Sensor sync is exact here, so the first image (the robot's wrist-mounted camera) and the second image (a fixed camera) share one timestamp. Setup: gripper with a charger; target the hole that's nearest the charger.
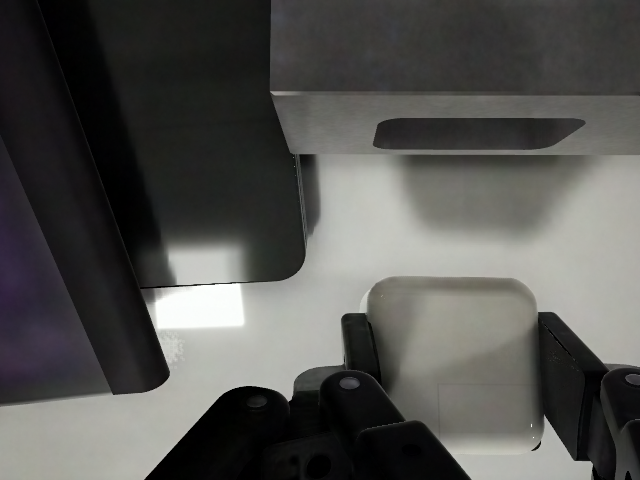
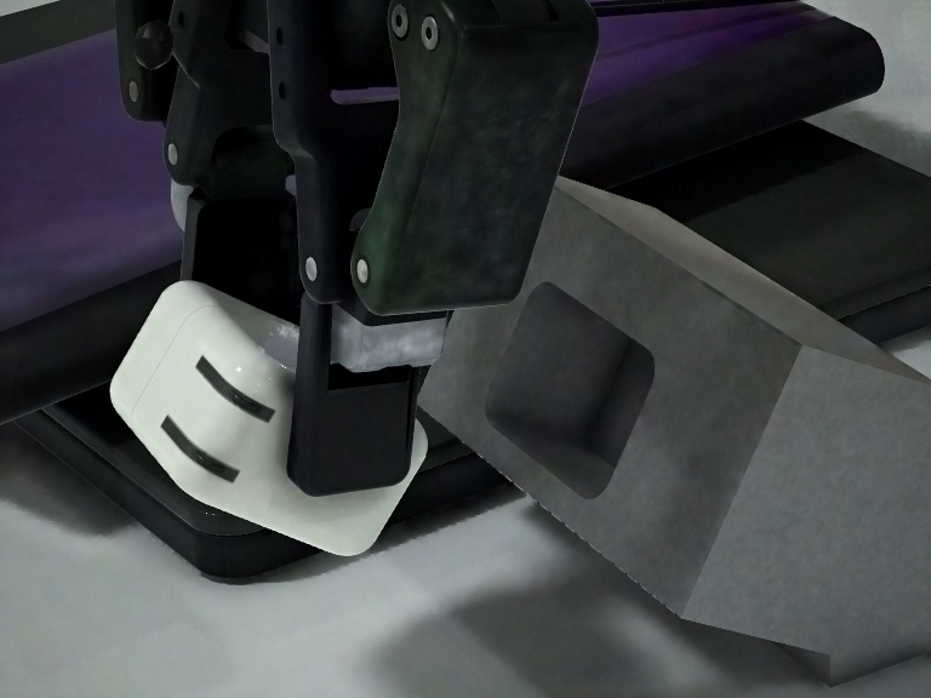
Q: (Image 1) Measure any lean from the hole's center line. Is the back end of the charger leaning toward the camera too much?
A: Yes
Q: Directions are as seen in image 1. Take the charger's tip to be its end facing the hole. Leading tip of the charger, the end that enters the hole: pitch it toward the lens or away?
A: Toward the lens
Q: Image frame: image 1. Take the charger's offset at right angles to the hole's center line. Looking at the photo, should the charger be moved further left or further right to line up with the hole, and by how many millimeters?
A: Further right, 7.5 mm
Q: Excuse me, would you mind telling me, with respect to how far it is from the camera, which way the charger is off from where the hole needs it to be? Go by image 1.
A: Too far from the camera
